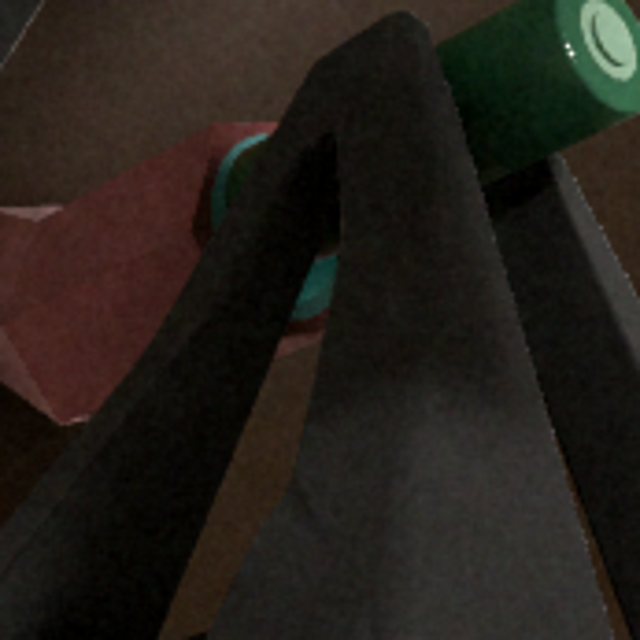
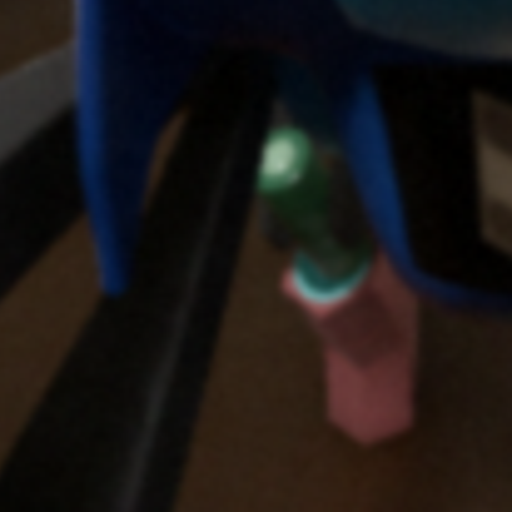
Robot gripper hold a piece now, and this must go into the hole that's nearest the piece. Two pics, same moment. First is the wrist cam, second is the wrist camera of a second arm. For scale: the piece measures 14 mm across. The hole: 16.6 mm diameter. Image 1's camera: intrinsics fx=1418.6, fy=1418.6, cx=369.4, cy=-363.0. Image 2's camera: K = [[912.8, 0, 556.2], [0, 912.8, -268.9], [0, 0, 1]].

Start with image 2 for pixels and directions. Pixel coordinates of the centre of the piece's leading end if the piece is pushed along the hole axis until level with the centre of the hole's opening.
(345, 254)
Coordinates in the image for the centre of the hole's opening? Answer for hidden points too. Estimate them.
(332, 257)
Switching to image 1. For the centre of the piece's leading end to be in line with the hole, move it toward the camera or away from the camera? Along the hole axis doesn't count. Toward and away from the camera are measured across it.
Away
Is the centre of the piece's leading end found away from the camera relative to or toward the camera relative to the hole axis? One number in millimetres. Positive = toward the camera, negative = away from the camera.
+3
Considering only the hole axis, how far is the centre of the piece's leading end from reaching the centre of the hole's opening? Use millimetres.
2 mm
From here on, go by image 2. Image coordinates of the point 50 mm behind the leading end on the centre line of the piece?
(276, 156)
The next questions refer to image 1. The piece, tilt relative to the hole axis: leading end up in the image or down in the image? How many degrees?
0°
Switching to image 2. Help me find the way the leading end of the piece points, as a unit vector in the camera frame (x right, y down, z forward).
[0.14, 0.77, 0.62]
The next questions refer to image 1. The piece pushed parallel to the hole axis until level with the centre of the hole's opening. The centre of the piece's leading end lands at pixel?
(259, 214)
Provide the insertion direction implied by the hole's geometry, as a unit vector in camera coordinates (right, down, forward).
[-0.67, 0.52, 0.53]
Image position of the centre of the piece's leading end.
(270, 209)
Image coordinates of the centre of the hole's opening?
(282, 224)
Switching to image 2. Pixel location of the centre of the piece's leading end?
(343, 251)
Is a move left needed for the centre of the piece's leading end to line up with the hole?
Yes
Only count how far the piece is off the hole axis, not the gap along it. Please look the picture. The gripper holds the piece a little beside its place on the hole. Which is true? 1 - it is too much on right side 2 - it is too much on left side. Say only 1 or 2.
1
